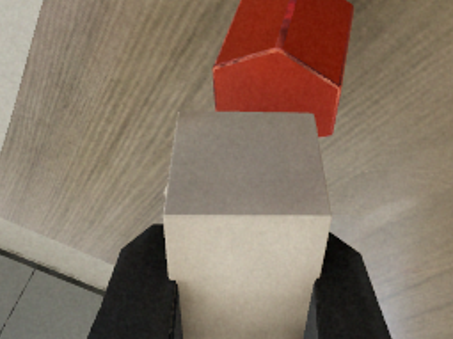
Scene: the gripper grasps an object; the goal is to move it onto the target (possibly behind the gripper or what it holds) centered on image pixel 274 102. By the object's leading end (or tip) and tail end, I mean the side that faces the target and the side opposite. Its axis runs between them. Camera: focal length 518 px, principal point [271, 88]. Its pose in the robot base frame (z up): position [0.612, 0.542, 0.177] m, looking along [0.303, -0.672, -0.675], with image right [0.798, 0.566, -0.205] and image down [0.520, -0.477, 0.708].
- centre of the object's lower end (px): [242, 207]
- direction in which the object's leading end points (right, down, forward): [-0.05, -0.59, 0.80]
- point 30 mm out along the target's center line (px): [251, 183]
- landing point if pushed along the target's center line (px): [273, 96]
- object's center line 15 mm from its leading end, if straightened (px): [226, 263]
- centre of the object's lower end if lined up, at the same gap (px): [243, 212]

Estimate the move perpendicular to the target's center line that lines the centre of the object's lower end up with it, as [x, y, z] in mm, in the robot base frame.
[1.4, -1.9, 0.0]

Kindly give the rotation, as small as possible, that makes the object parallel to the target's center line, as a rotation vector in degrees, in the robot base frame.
[17, -6, 0]

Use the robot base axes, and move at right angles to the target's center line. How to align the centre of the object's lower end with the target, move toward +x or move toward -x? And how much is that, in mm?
1 mm +x

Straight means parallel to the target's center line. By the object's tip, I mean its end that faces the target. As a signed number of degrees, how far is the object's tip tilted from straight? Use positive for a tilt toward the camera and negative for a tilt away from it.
-13°

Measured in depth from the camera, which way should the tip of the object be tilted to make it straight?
Toward the camera

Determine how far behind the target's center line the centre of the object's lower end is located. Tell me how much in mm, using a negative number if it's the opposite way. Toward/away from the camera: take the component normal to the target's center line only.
-2

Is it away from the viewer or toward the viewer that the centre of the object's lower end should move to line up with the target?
away

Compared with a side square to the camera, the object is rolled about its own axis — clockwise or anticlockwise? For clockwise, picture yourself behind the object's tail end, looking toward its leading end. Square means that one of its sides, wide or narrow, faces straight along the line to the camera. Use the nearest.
clockwise

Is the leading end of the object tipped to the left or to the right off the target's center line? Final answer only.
left

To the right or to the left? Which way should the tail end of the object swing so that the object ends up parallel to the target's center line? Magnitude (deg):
12 degrees left
